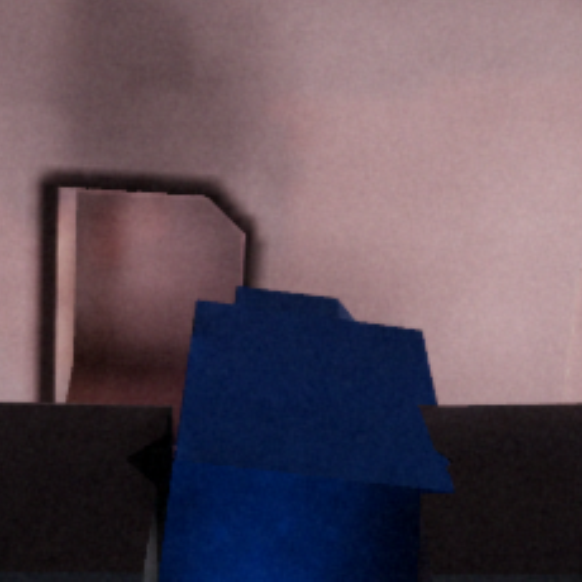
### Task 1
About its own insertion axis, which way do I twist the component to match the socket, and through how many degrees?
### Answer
Counterclockwise, through 4 degrees.

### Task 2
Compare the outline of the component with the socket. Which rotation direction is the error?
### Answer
Clockwise

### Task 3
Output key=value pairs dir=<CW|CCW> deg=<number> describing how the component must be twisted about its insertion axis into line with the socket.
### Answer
dir=CCW deg=4

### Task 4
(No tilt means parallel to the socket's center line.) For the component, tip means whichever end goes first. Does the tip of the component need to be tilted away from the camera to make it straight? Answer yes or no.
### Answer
no

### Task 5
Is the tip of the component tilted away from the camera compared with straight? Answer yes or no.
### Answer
yes

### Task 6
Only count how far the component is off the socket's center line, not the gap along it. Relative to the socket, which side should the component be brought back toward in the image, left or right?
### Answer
Left
